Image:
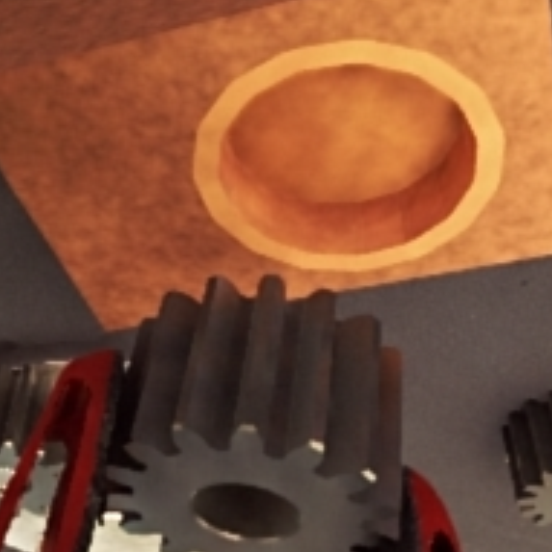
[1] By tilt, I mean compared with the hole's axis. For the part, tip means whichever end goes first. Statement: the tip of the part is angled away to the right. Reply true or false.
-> true
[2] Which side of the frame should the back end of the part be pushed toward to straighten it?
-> Right
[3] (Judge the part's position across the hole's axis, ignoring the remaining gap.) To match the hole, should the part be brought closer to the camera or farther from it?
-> Closer
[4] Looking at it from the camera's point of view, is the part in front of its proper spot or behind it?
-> behind
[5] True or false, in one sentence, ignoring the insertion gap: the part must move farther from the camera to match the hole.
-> False, it must not move farther from the camera.
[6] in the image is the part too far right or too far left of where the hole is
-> too far left
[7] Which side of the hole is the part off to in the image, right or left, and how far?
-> Left, 14.3 mm
